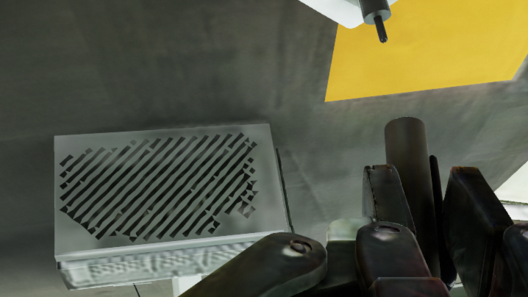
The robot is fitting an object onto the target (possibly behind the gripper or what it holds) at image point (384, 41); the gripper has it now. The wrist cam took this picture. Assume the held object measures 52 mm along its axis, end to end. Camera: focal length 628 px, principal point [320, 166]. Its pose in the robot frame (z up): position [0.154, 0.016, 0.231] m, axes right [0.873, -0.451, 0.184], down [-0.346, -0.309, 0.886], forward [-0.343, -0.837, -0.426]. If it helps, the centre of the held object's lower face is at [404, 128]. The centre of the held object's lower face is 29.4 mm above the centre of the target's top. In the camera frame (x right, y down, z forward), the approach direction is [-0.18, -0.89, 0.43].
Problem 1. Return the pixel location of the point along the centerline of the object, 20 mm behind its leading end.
[410, 185]
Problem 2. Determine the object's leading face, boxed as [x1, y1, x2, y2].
[384, 116, 425, 140]
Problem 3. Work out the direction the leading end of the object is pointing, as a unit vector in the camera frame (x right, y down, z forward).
[0.00, -0.84, 0.54]
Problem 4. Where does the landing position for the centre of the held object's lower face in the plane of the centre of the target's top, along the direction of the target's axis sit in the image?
[382, 49]
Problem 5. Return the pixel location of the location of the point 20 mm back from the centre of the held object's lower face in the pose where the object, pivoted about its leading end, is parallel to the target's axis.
[421, 188]
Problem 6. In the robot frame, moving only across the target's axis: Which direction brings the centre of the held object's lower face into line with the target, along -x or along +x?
+x
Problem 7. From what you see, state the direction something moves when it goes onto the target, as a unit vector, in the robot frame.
[0.00, 0.00, -1.00]
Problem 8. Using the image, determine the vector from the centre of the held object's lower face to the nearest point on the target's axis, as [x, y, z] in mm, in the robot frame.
[1.9, 3.5, 0.0]
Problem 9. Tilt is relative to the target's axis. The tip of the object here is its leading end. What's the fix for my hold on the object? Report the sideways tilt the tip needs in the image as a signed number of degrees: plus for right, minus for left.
-8°
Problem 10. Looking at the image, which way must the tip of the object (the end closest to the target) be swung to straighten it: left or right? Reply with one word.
left
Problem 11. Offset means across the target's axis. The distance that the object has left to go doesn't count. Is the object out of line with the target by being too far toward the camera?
No
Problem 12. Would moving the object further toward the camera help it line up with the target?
Yes
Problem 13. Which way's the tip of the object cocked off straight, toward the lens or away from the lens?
Away
